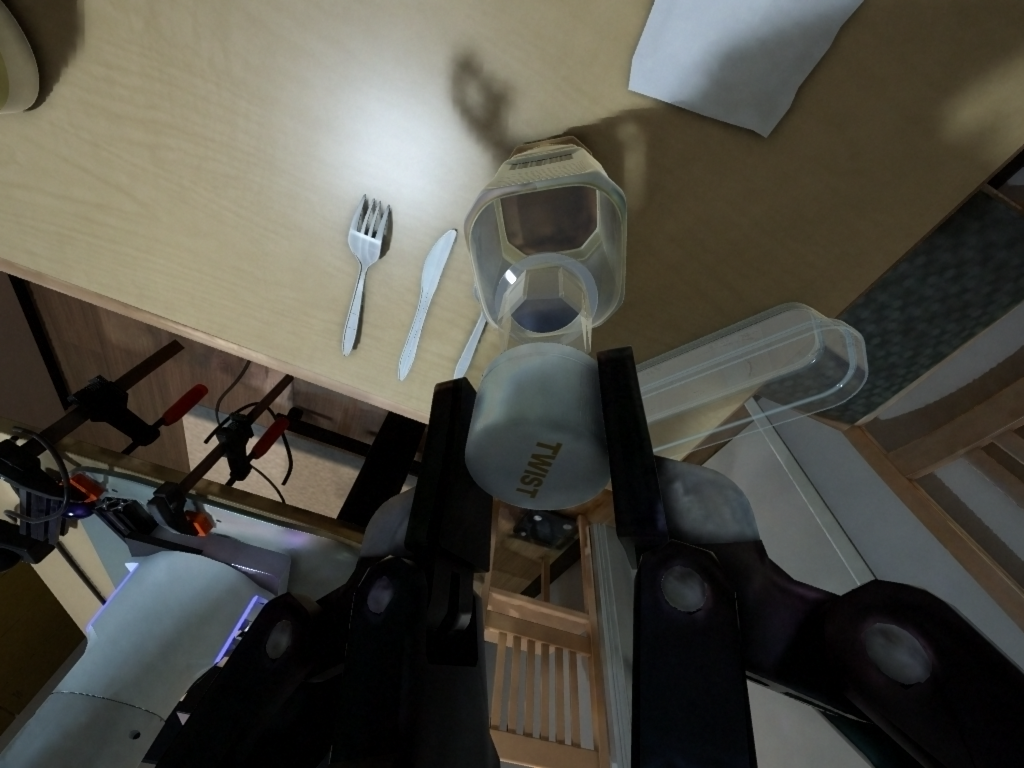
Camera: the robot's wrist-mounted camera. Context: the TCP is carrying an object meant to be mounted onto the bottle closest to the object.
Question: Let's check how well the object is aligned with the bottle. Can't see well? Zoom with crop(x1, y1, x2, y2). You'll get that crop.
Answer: crop(420, 230, 670, 480)
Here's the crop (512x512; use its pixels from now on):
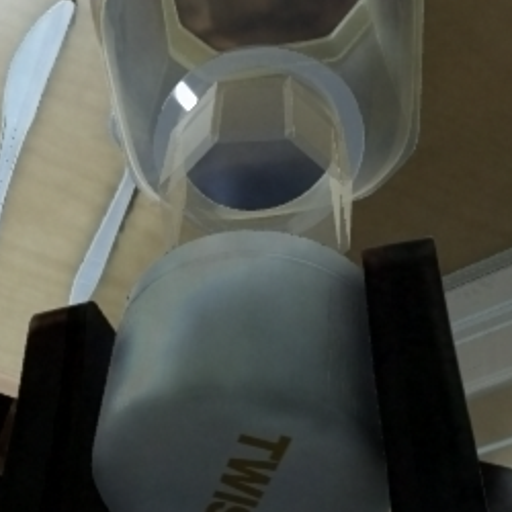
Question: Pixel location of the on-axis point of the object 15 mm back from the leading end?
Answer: [242, 441]
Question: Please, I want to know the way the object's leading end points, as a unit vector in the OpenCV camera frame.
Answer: [0.13, -0.64, 0.75]
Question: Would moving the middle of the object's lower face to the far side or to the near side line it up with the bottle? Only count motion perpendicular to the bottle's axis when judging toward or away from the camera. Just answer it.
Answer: near side
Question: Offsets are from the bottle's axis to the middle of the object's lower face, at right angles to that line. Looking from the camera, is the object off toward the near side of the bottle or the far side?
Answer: Far side
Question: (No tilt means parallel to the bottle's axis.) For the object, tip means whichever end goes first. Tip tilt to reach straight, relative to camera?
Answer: 3.2° away from the camera.
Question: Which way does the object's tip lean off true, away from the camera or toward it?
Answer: Toward
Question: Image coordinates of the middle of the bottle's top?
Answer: [255, 219]
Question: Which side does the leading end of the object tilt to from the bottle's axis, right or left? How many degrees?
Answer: 3.2° right
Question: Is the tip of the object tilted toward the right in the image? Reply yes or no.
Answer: yes
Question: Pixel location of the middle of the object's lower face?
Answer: [253, 343]
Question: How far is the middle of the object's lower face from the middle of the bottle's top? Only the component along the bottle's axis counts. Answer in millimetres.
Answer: 18.7 mm
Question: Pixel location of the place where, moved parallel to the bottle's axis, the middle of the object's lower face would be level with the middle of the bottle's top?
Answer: [255, 256]
